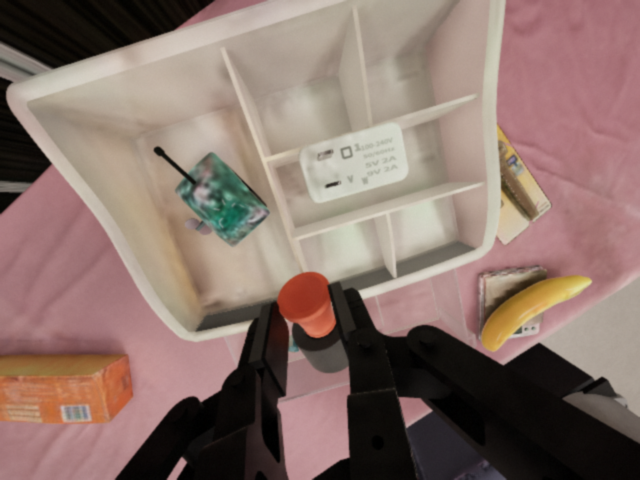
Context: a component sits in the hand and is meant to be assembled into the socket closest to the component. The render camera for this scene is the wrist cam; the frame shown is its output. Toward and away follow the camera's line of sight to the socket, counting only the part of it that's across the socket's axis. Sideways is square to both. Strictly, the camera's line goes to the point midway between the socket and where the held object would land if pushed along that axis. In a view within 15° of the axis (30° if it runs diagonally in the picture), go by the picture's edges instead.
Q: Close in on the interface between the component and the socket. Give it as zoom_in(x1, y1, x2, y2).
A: zoom_in(260, 250, 420, 410)
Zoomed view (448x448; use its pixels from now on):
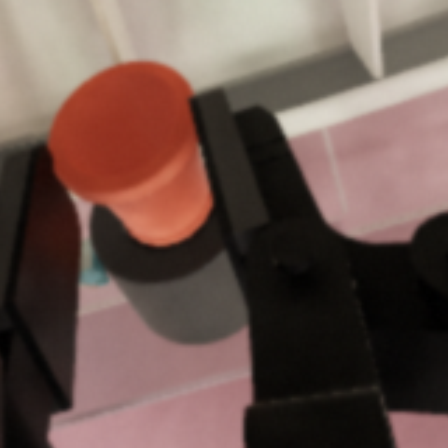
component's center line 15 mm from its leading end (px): (145, 162)
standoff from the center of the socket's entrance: 20 mm
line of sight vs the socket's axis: 41 degrees
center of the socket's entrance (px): (168, 199)
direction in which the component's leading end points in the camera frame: [0.31, 0.72, 0.62]
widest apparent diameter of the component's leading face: 99 px
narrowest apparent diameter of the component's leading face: 82 px
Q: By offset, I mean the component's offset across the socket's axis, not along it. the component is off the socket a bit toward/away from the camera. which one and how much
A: toward, 17 mm
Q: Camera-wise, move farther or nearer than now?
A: Farther
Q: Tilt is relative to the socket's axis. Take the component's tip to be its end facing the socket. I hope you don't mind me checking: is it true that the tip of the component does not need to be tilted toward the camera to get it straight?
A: No
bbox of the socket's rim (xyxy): [119, 156, 219, 249]
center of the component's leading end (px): (167, 199)
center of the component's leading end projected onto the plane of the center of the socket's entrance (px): (196, 249)
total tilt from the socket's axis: 7 degrees
